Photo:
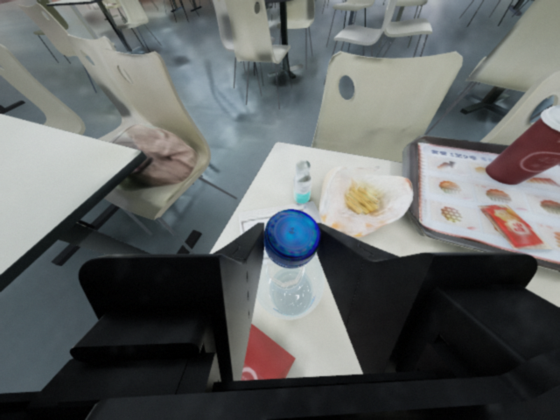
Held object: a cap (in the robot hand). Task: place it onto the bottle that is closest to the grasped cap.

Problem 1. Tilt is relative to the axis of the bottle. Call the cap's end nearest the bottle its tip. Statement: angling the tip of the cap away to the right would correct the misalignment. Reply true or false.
true
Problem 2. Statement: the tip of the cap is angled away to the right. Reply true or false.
false
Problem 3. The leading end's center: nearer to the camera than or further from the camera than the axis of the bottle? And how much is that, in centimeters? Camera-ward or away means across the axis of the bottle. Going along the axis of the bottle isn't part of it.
0.7 cm further
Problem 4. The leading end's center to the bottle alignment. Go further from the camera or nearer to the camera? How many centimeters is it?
0.7 cm nearer
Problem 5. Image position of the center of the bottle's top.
(285, 265)
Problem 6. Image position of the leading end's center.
(290, 242)
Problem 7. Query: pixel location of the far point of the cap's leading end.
(285, 220)
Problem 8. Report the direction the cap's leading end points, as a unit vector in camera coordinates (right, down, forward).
[-0.07, 0.55, 0.83]
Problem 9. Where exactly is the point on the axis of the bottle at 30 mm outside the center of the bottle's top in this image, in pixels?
(282, 252)
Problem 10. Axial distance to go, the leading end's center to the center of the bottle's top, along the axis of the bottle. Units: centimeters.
Can't tell exactly from nearly end-on: probably 1.5 to 2.9 cm. A look from the side would help.
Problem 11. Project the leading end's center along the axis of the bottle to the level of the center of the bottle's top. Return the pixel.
(291, 254)
